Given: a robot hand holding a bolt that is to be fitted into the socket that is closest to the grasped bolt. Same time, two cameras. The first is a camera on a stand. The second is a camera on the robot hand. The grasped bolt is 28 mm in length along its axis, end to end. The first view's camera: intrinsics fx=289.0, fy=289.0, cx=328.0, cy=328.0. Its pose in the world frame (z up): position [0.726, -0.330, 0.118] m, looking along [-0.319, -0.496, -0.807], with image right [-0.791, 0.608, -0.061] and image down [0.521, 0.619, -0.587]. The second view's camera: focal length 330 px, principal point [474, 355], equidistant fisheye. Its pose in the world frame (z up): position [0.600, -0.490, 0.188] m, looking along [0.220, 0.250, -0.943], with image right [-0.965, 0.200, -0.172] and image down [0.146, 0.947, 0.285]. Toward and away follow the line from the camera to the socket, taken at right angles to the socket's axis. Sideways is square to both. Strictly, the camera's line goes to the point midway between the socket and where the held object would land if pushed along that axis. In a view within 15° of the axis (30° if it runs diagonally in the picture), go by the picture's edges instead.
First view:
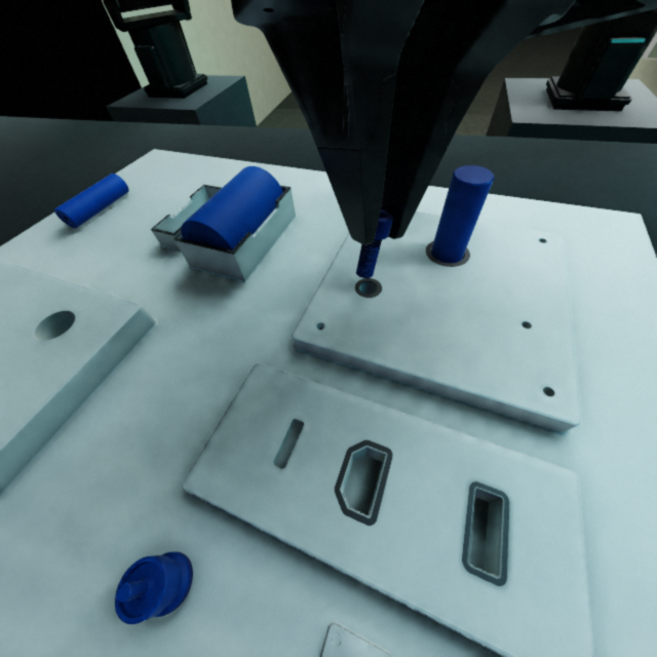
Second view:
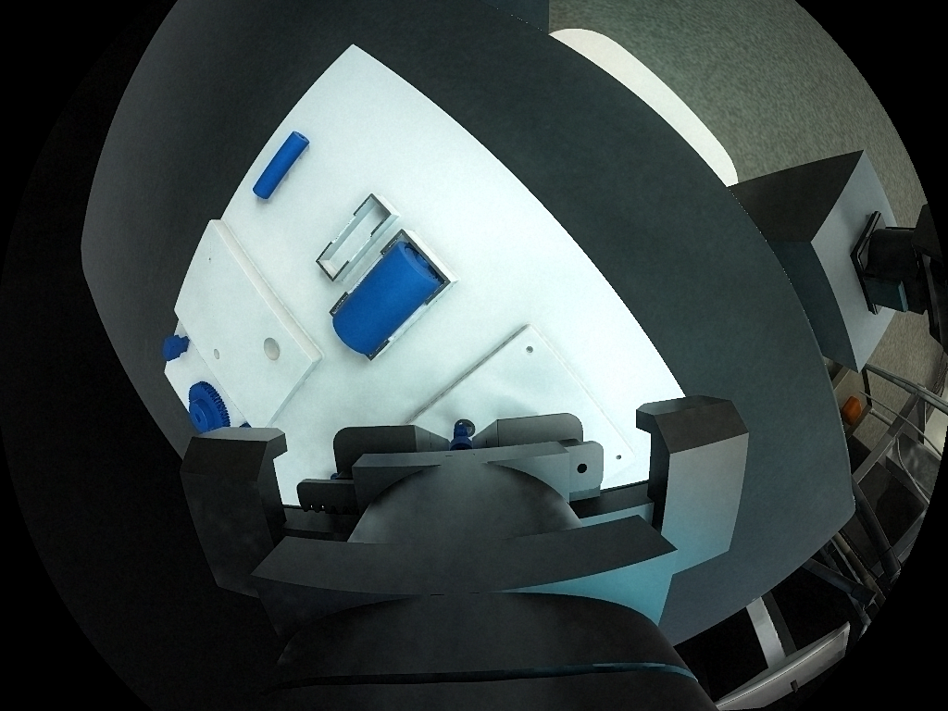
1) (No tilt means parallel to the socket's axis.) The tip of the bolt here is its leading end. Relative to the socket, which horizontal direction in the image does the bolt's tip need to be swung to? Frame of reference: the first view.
Right
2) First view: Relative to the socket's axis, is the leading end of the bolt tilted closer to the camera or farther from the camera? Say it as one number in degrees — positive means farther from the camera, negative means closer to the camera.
-11
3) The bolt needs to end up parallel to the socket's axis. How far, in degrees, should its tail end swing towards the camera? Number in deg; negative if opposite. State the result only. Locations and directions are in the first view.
11
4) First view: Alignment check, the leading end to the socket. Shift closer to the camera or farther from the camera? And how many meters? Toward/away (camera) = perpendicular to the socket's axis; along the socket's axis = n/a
closer, 0.002 m
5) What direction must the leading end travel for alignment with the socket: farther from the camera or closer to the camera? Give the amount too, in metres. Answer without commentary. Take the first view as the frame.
closer, 0.002 m
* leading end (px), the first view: [364, 274]
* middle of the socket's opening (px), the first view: [368, 287]
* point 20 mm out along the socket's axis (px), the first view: [370, 255]
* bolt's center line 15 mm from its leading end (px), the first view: [371, 244]
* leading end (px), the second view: [460, 430]
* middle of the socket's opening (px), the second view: [464, 428]
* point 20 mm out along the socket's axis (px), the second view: [457, 445]
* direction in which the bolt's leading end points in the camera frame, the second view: [-0.05, -0.21, 0.98]
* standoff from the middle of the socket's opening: 0.007 m
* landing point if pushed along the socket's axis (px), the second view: [463, 424]
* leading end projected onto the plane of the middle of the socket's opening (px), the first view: [363, 284]
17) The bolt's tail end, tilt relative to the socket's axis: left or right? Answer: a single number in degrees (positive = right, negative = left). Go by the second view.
10
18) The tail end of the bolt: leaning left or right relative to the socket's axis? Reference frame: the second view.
right
